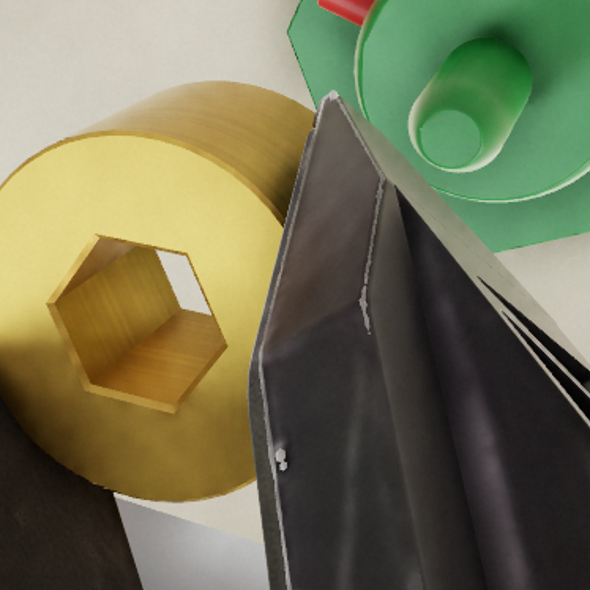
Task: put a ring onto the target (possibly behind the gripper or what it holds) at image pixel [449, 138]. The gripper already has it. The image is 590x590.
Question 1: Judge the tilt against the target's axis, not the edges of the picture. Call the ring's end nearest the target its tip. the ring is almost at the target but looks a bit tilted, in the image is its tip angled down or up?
its tip is angled down.
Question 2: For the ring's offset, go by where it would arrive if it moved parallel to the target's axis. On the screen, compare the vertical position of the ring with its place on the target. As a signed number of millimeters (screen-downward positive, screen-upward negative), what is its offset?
-1.3 mm
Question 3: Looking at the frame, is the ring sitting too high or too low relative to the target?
Too high
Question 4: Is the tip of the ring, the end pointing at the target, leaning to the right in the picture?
Yes
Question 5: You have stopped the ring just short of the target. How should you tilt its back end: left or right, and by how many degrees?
Right, 2°
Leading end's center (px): (226, 250)
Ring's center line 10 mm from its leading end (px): (175, 291)
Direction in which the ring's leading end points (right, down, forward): [0.46, -0.30, 0.83]
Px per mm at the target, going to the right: 11.2
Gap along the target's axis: 33.3 mm
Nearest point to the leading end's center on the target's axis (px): (351, 292)
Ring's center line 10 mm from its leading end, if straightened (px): (178, 307)
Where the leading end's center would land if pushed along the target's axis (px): (346, 107)
